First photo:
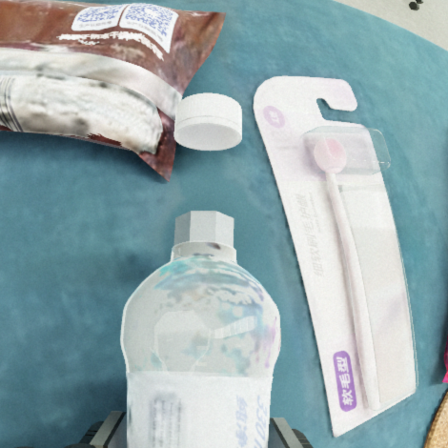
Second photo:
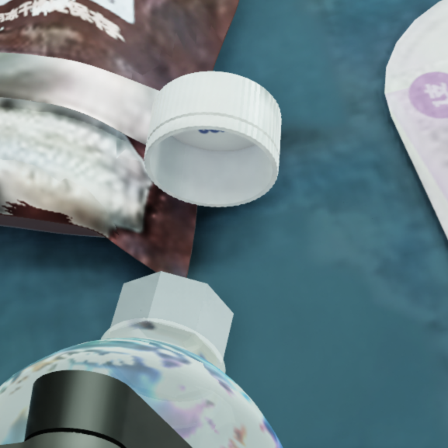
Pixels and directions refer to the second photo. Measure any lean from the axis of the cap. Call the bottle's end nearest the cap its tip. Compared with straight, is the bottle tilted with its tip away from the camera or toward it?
It's tilted with its tip away from the camera.

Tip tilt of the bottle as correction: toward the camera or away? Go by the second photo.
As correction, the tip should be tilted 8° toward the camera.

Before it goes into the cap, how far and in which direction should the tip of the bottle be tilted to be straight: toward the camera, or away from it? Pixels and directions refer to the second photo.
8° toward the camera

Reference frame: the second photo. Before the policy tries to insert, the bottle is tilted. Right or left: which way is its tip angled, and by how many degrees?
Right, 6 degrees

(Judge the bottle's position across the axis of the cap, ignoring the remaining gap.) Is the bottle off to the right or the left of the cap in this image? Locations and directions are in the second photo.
The left

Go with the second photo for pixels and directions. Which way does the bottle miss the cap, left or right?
left

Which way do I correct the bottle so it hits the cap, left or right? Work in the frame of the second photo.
right

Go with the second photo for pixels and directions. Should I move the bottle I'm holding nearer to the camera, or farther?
I should move it farther.

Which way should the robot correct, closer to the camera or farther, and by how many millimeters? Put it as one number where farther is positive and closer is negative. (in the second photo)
+6 mm

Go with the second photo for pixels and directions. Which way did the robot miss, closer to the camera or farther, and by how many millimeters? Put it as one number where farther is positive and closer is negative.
-6 mm
